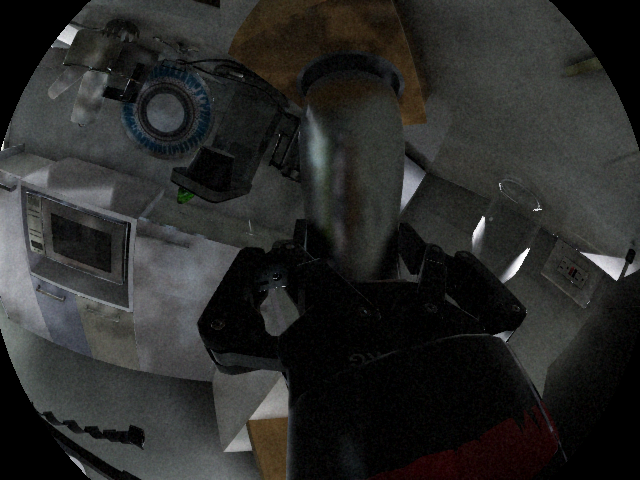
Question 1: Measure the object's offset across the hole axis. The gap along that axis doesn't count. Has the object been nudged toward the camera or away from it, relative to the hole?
Away from it
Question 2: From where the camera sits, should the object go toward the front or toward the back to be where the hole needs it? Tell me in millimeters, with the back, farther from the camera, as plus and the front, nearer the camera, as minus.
-7 mm
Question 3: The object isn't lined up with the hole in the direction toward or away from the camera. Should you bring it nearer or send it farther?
Nearer
